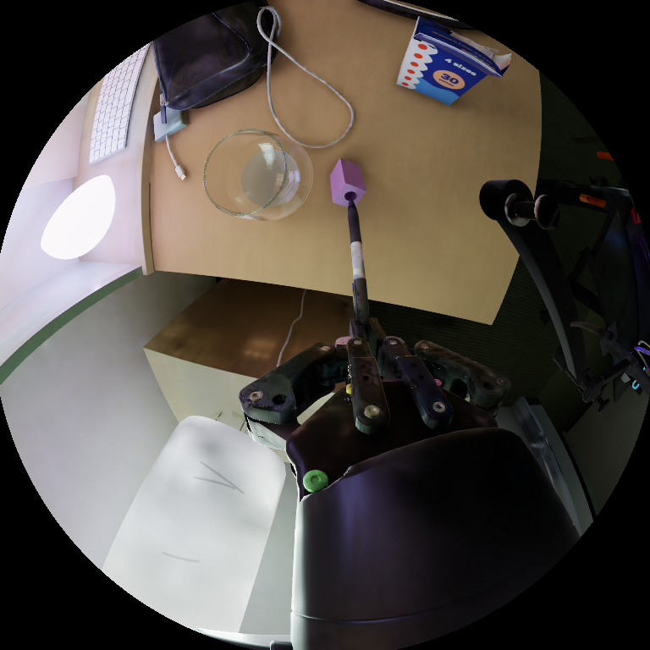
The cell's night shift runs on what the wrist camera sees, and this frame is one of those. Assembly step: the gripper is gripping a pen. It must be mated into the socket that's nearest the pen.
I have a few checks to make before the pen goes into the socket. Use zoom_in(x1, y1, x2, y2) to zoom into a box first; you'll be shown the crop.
zoom_in(300, 150, 400, 250)
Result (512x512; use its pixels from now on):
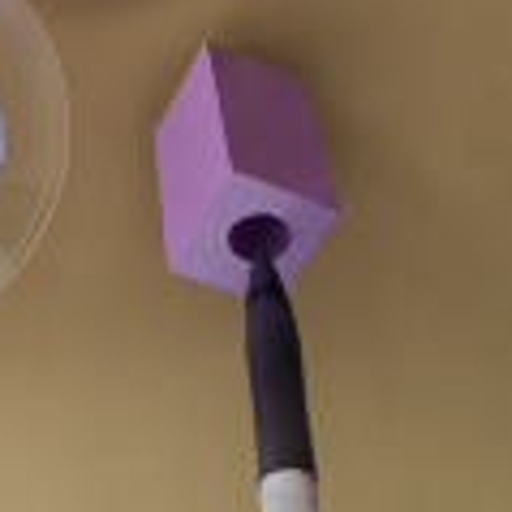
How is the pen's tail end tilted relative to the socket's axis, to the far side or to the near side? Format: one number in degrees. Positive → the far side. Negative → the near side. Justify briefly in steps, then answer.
Leading end at (260, 247)
50 mm back along its center line: (288, 481)
If it were straight, that would be at (295, 444)
The difference has a component of 40.2 px to the far side
At about 4.24 px/mm, that's 40.2 / 4.24 = 9.5 mm
Its tail end leans asin(9.5 / 50) = 11° that way, so its leading end points to the near side
So: 11
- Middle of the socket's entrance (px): (259, 238)
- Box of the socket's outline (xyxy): [228, 213, 291, 262]
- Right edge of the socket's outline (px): (291, 233)
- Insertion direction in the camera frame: [-0.04, -0.93, 0.36]
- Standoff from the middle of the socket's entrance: 2.2 mm
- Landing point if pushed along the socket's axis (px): (258, 239)
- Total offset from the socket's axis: 0.4 mm
